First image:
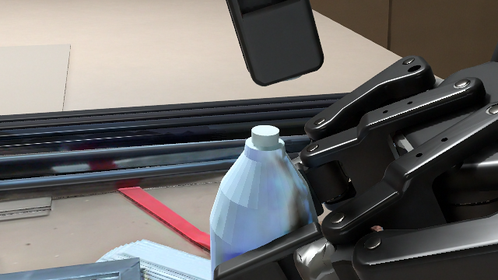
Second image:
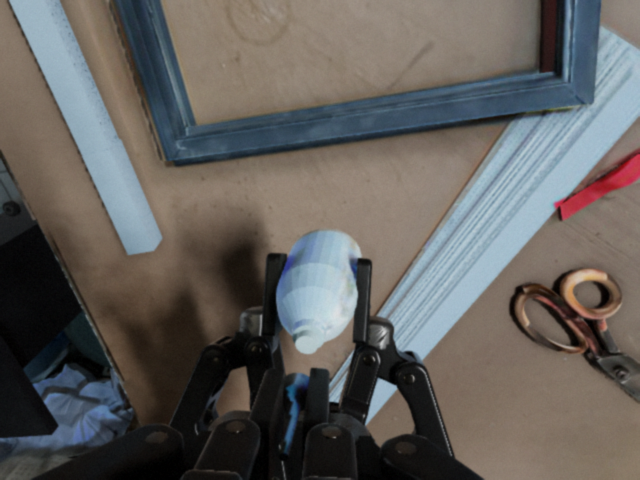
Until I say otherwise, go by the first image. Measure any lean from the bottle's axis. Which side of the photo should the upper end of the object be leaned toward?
The right.
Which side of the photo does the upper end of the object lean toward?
The left.
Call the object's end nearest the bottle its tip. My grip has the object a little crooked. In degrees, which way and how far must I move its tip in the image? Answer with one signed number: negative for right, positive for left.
8°
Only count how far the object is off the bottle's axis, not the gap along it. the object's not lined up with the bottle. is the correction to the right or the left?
to the left
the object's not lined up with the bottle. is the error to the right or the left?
to the right
